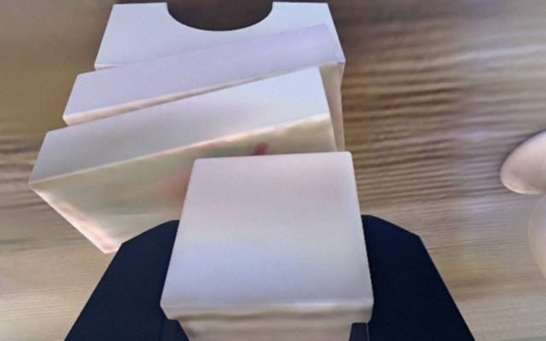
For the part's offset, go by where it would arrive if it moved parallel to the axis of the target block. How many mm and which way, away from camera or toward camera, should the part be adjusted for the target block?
2.0 mm away from the camera.

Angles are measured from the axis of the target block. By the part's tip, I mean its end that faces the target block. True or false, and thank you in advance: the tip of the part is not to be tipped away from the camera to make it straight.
True

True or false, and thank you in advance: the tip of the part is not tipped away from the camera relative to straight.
False

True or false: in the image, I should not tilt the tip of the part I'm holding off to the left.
False

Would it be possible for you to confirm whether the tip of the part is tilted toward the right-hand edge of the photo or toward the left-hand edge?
It is tilted toward the right-hand edge.

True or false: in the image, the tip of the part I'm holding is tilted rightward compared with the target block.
True

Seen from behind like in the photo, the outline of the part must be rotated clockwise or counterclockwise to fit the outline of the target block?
counterclockwise

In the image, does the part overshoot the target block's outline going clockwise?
Yes.

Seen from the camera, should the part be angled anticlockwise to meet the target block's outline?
Yes

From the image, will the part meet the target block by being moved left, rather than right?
Yes

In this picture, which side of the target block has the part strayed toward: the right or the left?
It has strayed toward the right.

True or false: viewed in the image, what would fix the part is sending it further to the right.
False
